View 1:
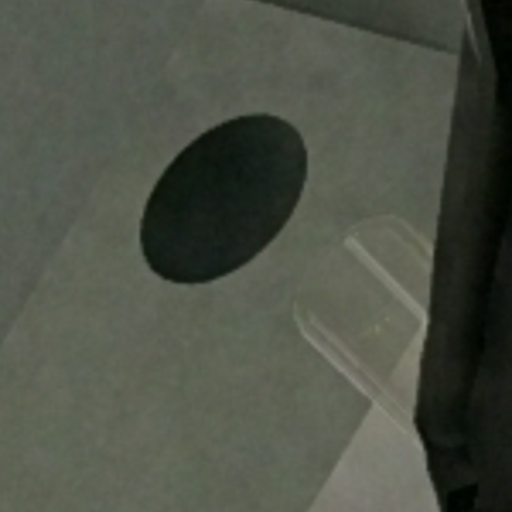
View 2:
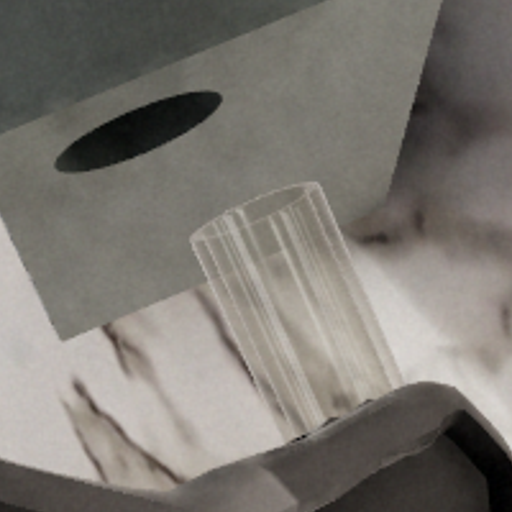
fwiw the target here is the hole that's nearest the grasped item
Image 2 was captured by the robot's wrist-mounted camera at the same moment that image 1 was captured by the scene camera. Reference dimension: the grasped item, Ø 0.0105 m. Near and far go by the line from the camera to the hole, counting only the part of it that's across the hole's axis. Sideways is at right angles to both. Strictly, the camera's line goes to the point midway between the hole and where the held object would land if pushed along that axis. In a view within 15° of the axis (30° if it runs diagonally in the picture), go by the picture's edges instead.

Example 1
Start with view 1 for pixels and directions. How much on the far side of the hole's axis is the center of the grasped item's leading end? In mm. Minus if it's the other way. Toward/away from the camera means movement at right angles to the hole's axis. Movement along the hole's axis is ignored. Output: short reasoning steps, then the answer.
View 1: leading end at [357, 278], hole at [224, 199]
View 2: leading end at [254, 211], hole at [138, 132]
Let g be the gap along the axis, d the offset away from view 1's camera, and s the offset downward in view 1
s ≈ -2.3 mm
In view 1 it looks 10.2 mm out along the axis: 0.77 g + 0.63 d = 10.2
In view 2 it looks 5.6 mm across the axis (right is positive): 0.92 d - 0.39 s = 5.6
Solving: g = 9.1 mm, d = 5.1 mm
Answer: 5.1
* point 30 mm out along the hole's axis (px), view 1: [480, 443]
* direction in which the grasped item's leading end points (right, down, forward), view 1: [-0.52, -0.55, 0.65]
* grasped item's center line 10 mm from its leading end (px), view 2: [309, 335]
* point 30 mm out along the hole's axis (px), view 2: [298, 506]
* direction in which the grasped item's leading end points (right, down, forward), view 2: [-0.39, -0.88, 0.27]
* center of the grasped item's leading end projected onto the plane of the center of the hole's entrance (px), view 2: [206, 103]
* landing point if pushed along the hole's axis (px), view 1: [282, 207]
